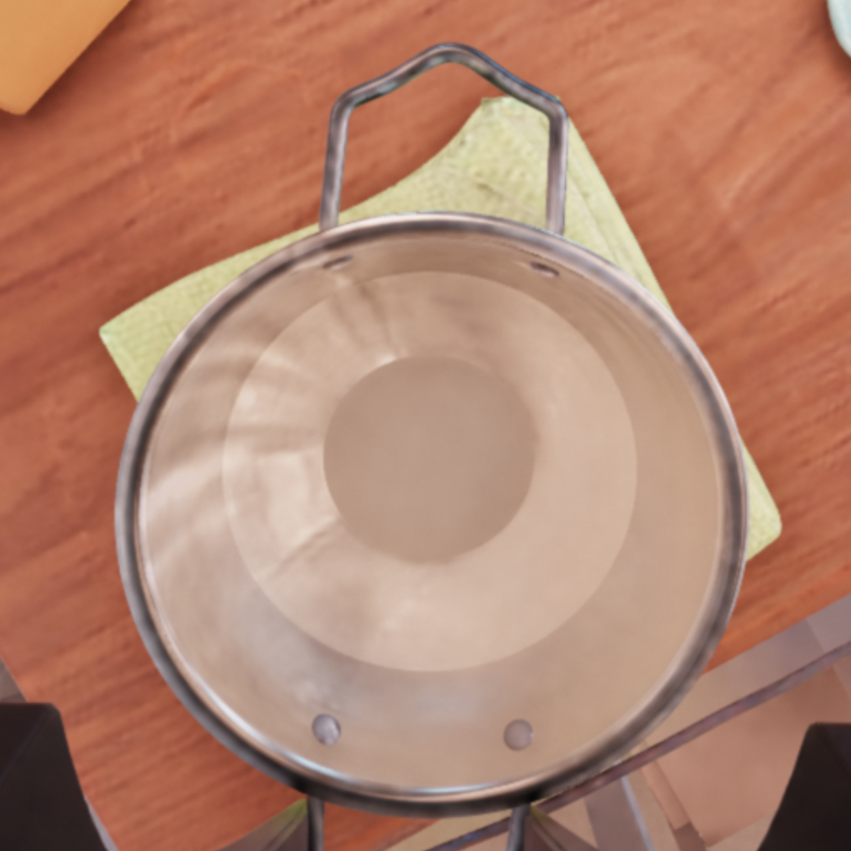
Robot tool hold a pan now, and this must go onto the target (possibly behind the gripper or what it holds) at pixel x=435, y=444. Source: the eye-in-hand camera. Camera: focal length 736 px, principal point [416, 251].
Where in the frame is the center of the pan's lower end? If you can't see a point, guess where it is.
[430, 456]

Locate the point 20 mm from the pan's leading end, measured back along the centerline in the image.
[434, 502]

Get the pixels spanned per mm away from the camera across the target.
4.9

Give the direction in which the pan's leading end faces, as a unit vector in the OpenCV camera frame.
[-0.01, -0.11, 0.99]

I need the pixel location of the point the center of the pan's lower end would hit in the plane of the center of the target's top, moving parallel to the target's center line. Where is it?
[429, 448]

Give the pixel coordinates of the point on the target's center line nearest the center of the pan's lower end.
[435, 452]

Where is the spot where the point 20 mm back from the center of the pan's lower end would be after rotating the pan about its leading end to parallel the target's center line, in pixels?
[433, 495]

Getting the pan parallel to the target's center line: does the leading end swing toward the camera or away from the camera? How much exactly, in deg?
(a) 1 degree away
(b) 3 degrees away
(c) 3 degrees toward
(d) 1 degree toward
b

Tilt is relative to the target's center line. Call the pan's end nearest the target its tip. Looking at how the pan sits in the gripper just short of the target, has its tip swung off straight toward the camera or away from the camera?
Its tip has swung 3° toward the camera.
